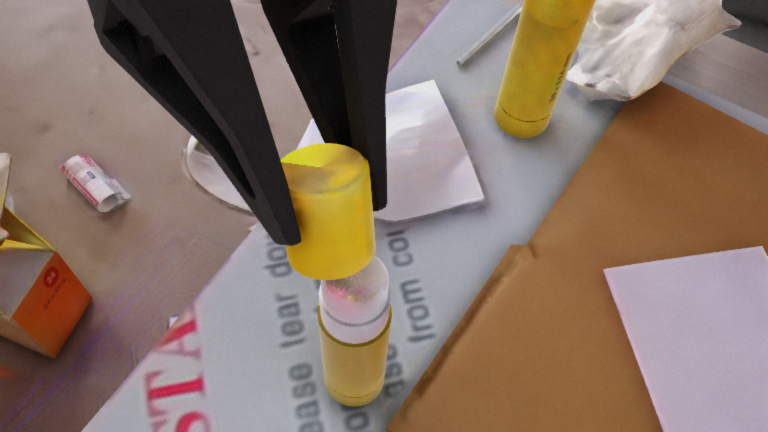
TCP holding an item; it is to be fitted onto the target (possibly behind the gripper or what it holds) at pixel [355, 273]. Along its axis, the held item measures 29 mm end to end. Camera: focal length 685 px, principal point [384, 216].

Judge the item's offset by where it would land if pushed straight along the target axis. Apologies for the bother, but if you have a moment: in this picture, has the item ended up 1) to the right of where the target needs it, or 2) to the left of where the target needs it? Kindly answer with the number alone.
2

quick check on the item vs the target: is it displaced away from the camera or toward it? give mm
away from the camera, 4 mm

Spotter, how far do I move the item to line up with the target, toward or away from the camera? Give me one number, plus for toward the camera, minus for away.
+4 mm

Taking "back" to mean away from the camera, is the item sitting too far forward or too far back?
too far back

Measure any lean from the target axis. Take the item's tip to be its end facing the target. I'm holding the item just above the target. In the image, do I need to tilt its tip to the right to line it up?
No

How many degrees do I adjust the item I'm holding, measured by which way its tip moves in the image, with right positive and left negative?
-4.5°

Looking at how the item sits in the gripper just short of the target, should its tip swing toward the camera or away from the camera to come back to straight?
Its tip should swing 20.5° away from the camera.

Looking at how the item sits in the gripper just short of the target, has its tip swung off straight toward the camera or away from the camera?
Its tip has swung 20.5° toward the camera.

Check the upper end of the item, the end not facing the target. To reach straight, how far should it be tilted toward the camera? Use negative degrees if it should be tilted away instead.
20.5°
